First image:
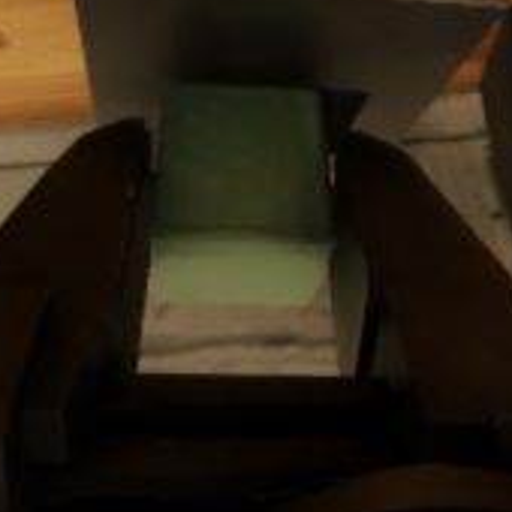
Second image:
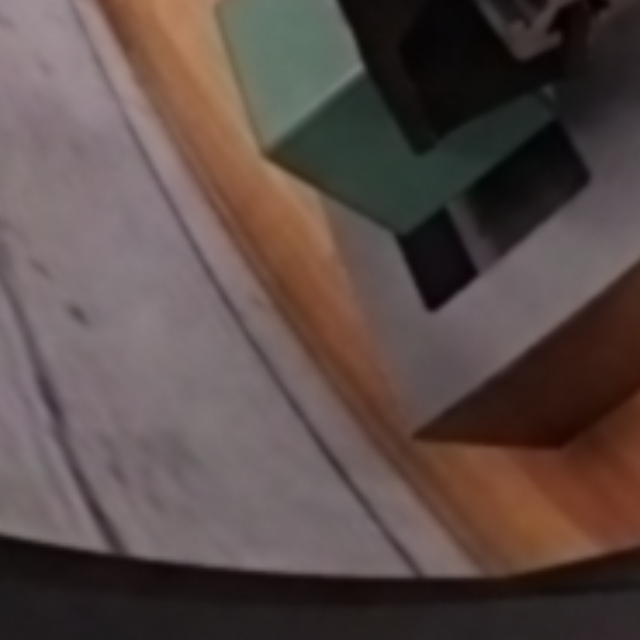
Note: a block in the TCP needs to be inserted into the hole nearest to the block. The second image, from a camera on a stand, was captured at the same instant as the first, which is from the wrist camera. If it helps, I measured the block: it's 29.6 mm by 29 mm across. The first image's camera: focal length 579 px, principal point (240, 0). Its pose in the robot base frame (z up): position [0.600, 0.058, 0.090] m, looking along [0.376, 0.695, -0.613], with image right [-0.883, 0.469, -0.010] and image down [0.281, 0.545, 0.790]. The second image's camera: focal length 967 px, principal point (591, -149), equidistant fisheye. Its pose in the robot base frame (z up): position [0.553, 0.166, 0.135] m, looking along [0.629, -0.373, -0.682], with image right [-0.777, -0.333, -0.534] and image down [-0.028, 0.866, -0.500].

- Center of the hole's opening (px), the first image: (278, 122)
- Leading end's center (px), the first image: (238, 125)
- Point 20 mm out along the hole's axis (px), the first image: (281, 218)
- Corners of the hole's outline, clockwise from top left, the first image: (210, 80), (371, 92), (332, 155), (199, 147)
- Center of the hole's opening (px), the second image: (464, 165)
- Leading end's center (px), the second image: (442, 107)
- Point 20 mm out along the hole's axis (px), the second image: (364, 121)
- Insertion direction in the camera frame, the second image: [0.53, 0.50, 0.68]
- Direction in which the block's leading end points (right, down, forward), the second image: [0.43, 0.60, 0.68]
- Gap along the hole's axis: 2.2 mm
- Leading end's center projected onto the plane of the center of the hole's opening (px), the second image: (452, 112)
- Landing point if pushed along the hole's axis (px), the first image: (238, 115)

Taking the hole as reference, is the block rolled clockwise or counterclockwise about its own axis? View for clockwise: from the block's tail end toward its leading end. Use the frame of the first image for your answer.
Counterclockwise

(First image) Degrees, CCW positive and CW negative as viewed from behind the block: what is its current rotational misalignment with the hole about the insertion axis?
3.0°

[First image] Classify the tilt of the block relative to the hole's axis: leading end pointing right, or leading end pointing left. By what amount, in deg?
Left, 0.7°

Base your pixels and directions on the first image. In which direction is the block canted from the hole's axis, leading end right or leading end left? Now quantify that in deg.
Left, 0.7°

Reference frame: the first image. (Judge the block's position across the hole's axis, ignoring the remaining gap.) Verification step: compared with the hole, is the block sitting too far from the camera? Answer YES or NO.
NO

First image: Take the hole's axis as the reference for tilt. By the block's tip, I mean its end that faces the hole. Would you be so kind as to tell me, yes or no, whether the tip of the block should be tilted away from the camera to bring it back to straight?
No

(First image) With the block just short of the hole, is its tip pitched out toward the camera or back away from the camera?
Back away from the camera

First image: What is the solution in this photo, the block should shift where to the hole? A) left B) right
B

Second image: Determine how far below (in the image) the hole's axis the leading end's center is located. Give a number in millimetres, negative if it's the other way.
-6.2

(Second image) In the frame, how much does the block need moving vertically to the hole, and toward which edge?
6.2 mm, toward the bottom edge
